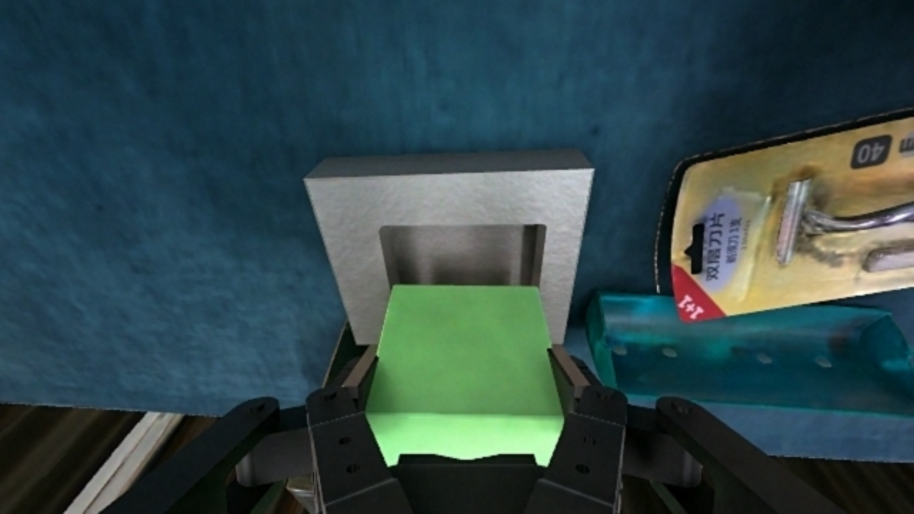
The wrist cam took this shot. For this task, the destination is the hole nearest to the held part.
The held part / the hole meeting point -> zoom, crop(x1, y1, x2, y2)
crop(280, 100, 660, 480)
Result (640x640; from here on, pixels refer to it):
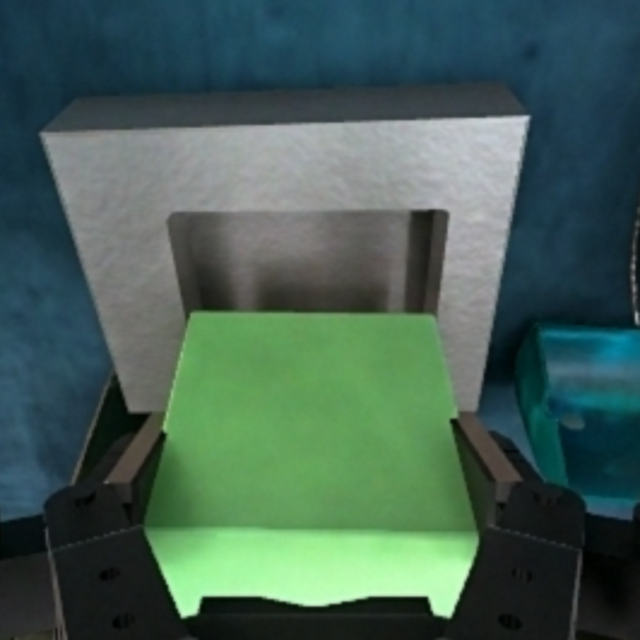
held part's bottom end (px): (310, 381)
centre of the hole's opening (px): (309, 308)
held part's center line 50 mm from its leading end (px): (304, 532)
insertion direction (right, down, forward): [0.04, -0.57, 0.82]
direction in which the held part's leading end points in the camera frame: [0.05, -0.60, 0.80]
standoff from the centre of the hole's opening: 3.8 mm
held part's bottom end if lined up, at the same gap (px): (308, 316)
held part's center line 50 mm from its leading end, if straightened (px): (305, 528)
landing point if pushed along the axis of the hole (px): (311, 372)
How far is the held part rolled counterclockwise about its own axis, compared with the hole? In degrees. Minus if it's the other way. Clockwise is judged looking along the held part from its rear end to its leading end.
-2
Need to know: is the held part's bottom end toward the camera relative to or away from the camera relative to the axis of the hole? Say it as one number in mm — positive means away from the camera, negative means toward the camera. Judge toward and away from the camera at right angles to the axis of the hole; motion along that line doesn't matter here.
26.7
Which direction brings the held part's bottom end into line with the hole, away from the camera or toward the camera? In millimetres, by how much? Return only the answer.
toward, 26.7 mm
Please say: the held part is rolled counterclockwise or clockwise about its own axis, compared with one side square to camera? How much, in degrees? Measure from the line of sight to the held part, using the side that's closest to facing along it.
counterclockwise, 2°
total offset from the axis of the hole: 26.7 mm
